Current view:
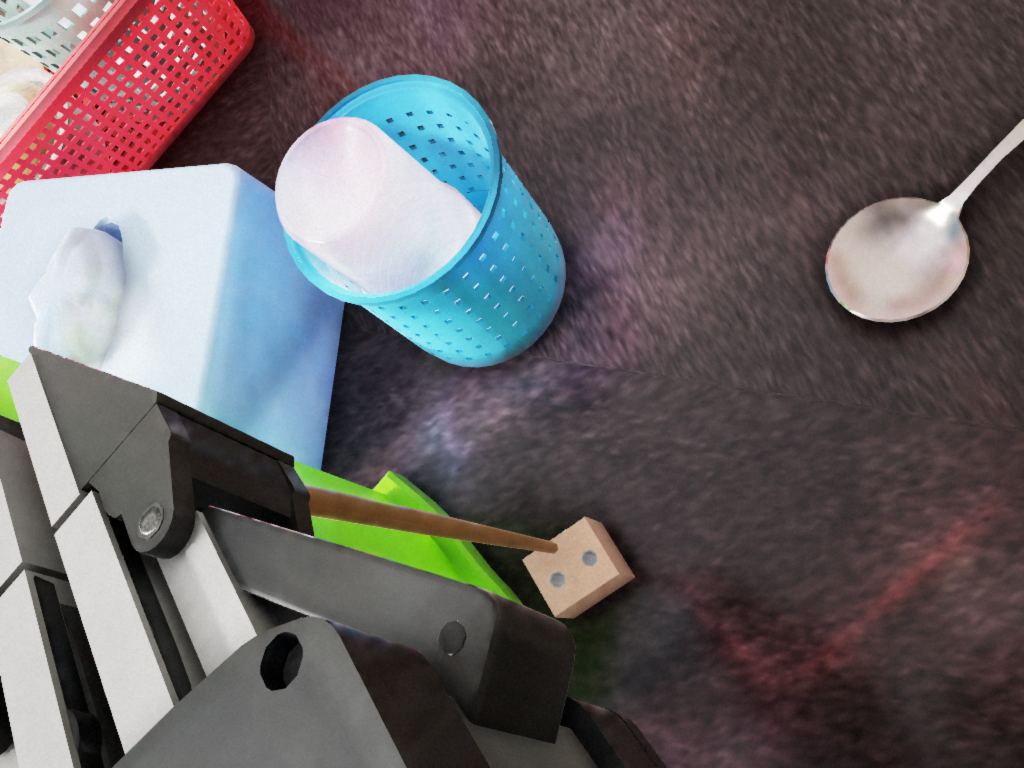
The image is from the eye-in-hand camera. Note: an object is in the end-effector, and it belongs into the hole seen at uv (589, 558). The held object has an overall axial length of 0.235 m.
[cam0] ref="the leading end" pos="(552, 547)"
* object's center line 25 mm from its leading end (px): (528, 543)
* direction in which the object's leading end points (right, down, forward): [0.37, 0.22, 0.90]
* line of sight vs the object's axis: 20°
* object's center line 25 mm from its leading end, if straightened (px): (529, 542)
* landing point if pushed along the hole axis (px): (569, 552)

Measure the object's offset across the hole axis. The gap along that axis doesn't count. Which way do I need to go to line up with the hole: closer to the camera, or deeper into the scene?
Closer to the camera.

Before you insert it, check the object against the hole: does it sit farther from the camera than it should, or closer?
Farther

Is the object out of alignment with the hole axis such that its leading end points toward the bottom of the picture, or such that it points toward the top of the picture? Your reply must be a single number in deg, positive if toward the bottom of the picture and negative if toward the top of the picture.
-1
